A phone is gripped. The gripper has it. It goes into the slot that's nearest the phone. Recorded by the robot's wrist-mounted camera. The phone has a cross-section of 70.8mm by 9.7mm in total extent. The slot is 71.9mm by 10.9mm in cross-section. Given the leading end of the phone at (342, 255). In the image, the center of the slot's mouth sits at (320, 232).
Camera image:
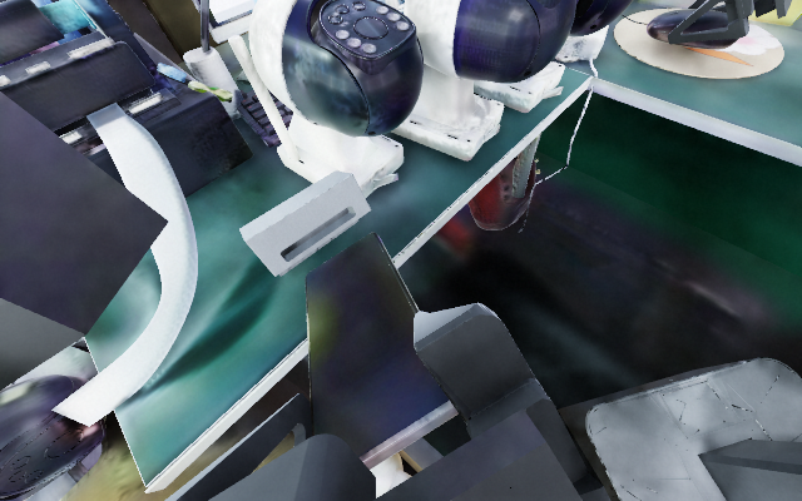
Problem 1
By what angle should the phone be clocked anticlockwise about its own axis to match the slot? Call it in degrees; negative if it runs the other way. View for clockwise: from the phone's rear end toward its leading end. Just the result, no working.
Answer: -6.2
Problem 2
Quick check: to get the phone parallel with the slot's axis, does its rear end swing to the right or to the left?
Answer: right
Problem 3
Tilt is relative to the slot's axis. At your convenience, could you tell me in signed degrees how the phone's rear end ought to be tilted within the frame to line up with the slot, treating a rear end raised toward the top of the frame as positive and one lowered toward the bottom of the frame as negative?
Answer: +9.8°
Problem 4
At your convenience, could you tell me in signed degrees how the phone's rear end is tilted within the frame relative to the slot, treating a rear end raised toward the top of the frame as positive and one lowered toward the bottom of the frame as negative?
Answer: -9.8°
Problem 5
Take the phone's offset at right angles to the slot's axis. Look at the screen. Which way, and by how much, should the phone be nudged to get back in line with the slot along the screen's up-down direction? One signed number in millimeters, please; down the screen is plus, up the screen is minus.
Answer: -18 mm
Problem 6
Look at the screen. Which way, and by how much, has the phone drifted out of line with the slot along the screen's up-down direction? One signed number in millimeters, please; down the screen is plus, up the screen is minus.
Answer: +18 mm
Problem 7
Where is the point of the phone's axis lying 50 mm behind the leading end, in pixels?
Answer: (351, 290)
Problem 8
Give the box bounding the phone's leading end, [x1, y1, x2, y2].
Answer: [305, 230, 377, 280]
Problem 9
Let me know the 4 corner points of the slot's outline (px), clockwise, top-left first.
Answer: (279, 252), (351, 204), (356, 215), (287, 262)
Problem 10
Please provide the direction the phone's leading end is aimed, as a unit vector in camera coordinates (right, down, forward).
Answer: [-0.30, -0.48, 0.82]
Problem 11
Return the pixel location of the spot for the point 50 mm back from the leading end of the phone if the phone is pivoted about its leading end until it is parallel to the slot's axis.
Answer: (369, 276)
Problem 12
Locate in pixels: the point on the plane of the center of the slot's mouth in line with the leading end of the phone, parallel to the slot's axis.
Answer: (335, 250)
